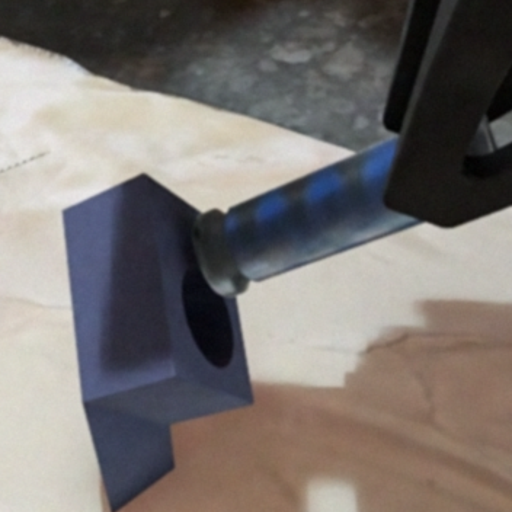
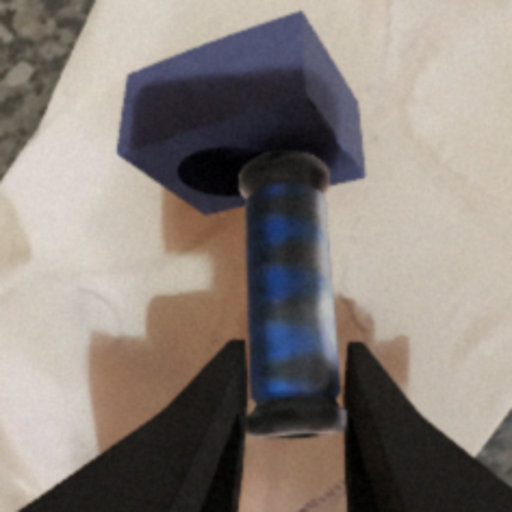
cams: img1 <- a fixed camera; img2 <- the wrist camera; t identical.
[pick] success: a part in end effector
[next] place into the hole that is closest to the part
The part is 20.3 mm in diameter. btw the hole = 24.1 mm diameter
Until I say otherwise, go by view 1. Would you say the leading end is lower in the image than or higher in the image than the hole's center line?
Higher
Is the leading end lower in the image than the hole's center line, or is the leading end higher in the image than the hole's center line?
Higher
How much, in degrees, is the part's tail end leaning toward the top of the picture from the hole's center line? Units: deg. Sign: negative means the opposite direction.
+1
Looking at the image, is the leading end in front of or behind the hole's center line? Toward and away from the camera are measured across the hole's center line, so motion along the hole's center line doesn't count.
Behind
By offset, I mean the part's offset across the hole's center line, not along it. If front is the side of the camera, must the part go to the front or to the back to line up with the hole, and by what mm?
To the front, 6.7 mm.
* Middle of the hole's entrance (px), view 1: x=208, y=316
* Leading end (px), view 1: x=213, y=256
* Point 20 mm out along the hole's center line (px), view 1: x=294, y=289
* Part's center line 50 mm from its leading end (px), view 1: x=446, y=165
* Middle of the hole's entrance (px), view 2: x=227, y=173
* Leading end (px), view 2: x=284, y=172
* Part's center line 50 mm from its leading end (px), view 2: x=295, y=394
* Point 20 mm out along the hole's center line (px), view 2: x=226, y=252
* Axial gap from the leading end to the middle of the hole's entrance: 2.8 mm
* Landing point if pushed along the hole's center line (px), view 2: x=283, y=161
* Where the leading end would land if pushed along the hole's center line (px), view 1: x=202, y=260
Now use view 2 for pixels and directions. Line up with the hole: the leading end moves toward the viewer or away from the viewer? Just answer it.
Away
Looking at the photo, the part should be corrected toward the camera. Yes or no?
No
